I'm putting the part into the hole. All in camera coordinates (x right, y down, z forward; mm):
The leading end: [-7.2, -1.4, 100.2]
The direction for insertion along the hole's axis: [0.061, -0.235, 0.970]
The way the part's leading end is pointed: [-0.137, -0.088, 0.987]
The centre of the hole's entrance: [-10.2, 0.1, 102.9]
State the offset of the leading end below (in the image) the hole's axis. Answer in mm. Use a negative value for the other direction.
-2.0

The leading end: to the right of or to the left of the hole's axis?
Right

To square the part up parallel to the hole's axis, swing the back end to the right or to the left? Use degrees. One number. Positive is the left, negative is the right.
11

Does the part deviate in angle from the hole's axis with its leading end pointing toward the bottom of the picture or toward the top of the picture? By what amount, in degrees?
Down, 8°
